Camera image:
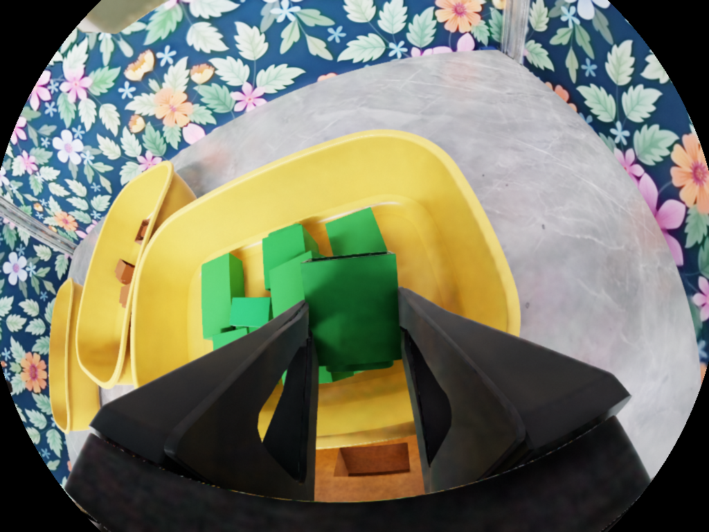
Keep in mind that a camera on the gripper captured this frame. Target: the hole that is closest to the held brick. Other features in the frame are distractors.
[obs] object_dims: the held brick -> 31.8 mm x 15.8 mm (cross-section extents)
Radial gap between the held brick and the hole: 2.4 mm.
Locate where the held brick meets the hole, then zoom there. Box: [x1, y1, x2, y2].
[240, 222, 550, 532]
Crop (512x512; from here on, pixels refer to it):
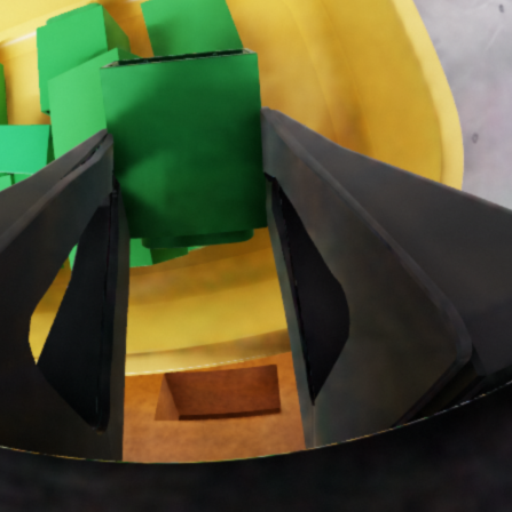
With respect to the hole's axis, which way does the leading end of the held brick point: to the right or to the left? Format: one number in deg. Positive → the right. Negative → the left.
-5
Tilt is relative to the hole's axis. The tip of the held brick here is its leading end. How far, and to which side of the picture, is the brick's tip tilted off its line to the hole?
5° to the left
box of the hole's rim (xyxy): [153, 363, 281, 420]
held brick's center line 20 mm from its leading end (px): (189, 158)
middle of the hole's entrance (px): (217, 393)
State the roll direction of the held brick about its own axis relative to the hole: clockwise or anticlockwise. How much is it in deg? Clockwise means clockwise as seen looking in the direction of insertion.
5° anticlockwise
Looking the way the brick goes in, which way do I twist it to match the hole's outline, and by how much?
Clockwise, 5°
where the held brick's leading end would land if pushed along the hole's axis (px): (230, 384)
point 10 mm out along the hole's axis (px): (212, 374)
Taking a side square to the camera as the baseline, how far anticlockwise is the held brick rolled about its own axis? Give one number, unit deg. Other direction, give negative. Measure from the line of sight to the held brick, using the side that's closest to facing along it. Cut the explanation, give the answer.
-3
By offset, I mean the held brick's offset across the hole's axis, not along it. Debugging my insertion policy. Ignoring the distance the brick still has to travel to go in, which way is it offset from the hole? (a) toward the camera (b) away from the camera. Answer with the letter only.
b
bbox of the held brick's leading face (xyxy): [141, 222, 253, 250]
